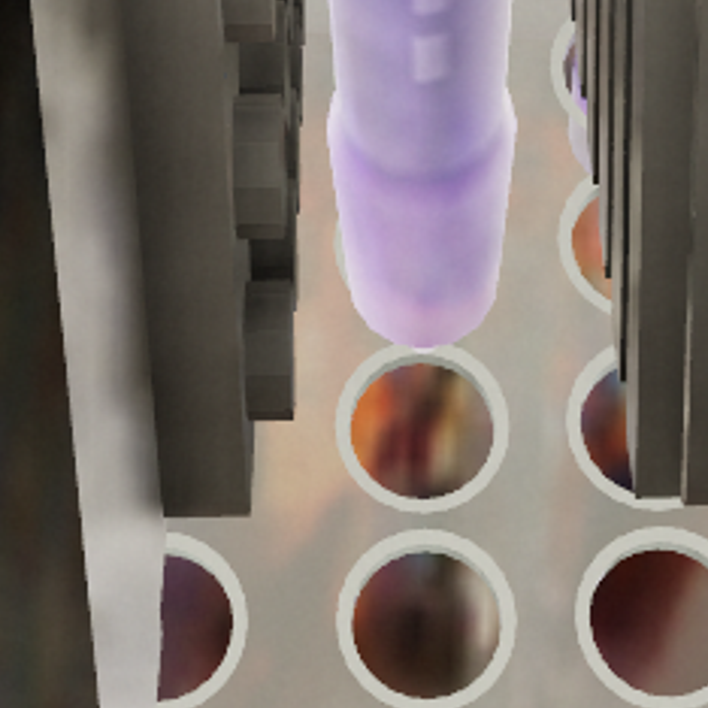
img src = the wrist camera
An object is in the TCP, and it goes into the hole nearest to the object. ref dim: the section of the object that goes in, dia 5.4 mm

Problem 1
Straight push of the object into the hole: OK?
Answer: Yes. It's lined up and straight, so slide it straight in.
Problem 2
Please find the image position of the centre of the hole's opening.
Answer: (422, 424)
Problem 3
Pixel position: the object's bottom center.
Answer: (423, 344)
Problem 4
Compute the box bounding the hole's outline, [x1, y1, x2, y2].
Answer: [348, 352, 494, 498]
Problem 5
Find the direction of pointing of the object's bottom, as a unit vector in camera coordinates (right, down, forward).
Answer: [0.03, 0.48, 0.88]
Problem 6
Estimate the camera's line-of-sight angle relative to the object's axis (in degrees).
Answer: 17
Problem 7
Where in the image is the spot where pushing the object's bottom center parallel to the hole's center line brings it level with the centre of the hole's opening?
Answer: (422, 405)
